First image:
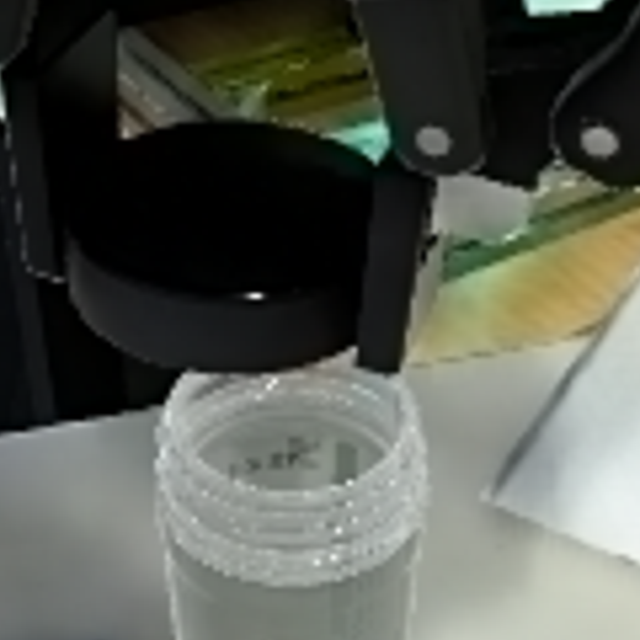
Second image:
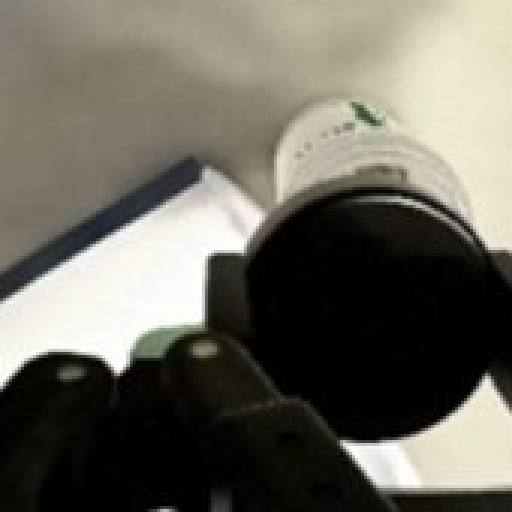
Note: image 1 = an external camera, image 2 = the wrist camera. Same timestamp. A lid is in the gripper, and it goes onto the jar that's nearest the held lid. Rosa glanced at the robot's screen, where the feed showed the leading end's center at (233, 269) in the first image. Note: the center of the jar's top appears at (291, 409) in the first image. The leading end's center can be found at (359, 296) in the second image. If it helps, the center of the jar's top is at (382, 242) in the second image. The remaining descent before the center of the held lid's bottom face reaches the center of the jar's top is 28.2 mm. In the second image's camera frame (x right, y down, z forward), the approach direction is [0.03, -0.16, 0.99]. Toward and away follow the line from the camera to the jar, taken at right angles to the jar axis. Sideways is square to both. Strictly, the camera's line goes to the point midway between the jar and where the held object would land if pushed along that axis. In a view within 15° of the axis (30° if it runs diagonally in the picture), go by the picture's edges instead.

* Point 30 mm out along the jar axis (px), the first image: (292, 259)
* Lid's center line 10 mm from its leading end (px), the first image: (235, 213)
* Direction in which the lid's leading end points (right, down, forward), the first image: [-0.11, 0.75, 0.66]
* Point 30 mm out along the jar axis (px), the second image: (403, 283)
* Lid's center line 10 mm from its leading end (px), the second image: (368, 313)
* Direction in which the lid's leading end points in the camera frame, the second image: [-0.02, -0.16, 0.99]
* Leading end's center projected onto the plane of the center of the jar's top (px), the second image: (346, 256)
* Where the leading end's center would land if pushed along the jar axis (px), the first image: (238, 410)

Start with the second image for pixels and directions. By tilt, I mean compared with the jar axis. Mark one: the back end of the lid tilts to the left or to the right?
right

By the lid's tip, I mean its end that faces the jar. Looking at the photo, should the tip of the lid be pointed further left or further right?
It should be pointed further right.
